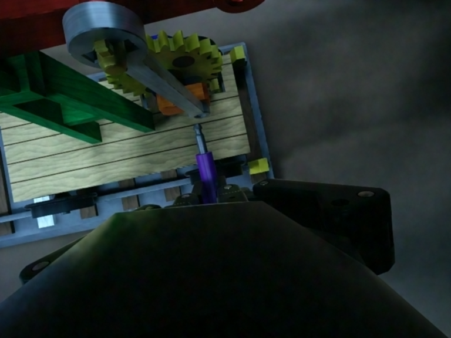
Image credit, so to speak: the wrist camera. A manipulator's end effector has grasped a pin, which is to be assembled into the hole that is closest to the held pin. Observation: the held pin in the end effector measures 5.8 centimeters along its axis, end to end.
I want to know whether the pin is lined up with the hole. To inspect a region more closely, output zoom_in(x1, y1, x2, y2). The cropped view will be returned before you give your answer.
zoom_in(160, 90, 260, 190)
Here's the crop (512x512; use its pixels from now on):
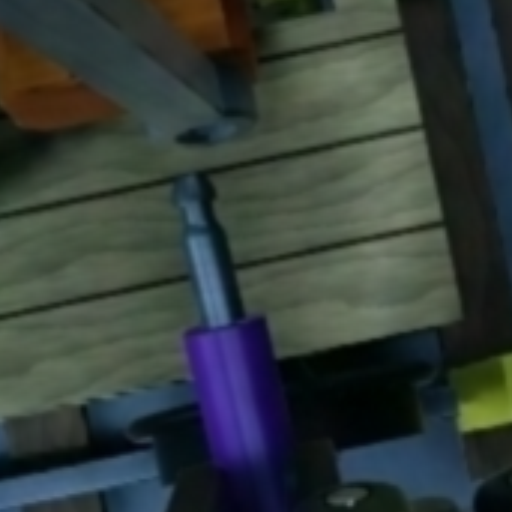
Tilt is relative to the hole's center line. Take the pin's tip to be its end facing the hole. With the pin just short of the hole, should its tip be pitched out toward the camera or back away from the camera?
Back away from the camera
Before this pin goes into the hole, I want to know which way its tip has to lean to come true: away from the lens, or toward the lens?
Away from the lens
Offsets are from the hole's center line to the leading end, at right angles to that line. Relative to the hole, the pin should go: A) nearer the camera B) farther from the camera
B
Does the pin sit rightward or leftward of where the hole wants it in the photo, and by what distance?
Leftward, 3.2 mm
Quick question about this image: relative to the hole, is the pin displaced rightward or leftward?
It's displaced leftward.
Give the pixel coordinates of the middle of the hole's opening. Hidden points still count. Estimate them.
(205, 133)
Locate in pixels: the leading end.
(188, 175)
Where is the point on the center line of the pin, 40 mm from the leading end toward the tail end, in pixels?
(258, 468)
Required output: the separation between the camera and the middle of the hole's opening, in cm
16.9 cm
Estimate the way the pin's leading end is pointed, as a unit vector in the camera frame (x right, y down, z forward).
[-0.22, -0.96, -0.19]
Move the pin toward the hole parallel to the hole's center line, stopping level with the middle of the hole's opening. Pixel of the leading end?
(179, 132)
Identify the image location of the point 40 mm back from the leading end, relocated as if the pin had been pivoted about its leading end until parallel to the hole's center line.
(252, 477)
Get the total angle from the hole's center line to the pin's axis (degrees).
12°
